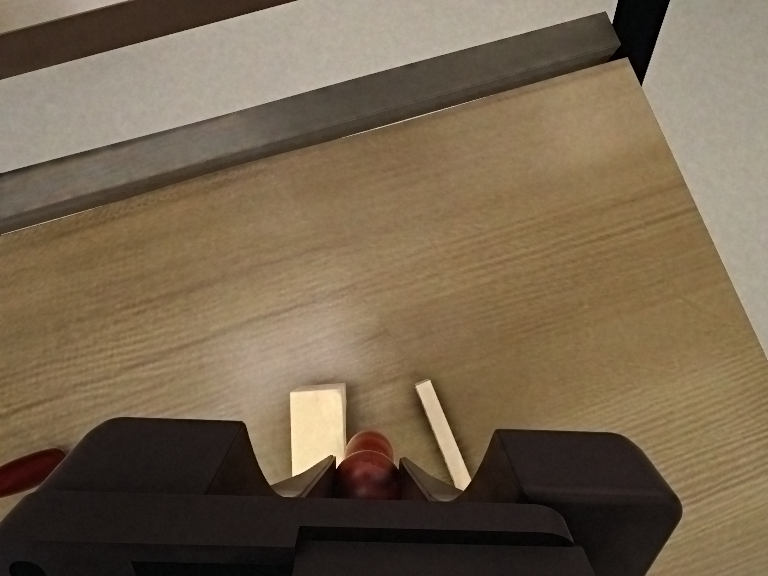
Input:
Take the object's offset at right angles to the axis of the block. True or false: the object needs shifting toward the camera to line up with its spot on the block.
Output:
False
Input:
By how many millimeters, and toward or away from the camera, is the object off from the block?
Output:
9 mm toward the camera.
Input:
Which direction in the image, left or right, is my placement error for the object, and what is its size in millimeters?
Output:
Right, 27 mm
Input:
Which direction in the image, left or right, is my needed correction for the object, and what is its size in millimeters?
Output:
Left, 27 mm
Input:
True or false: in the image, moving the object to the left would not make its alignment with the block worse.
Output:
True
